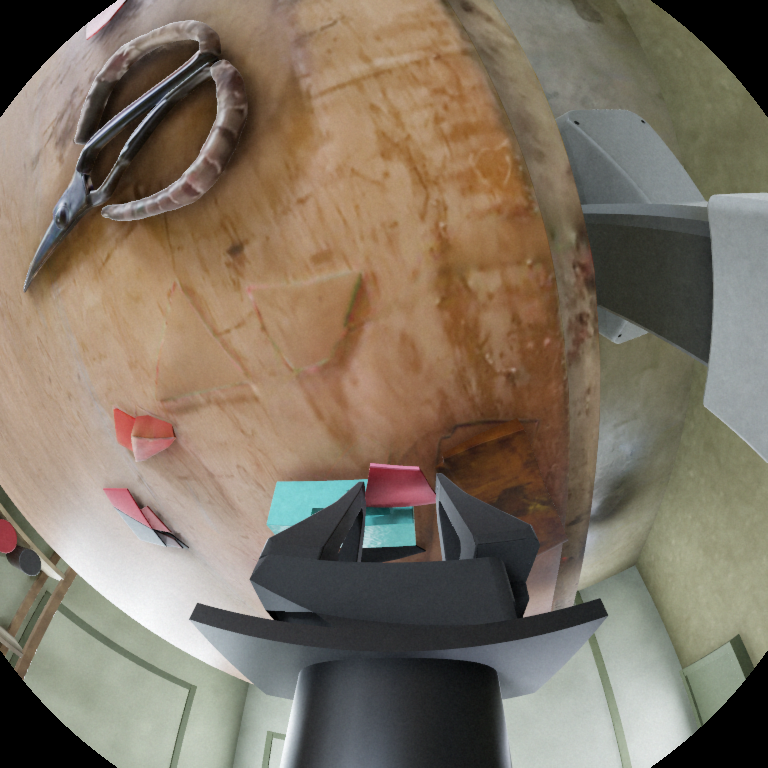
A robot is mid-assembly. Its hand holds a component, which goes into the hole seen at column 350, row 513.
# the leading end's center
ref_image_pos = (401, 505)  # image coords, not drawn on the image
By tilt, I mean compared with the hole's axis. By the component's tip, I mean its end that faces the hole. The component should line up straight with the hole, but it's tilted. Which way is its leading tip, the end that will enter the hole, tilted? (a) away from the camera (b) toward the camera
a
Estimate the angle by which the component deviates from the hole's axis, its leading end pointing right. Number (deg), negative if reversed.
4
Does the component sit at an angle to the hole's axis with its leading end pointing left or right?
Right
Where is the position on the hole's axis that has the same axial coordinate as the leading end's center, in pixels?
(349, 509)
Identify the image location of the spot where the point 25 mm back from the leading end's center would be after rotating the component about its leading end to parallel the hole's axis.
(397, 480)
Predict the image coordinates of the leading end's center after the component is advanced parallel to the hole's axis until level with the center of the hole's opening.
(402, 509)
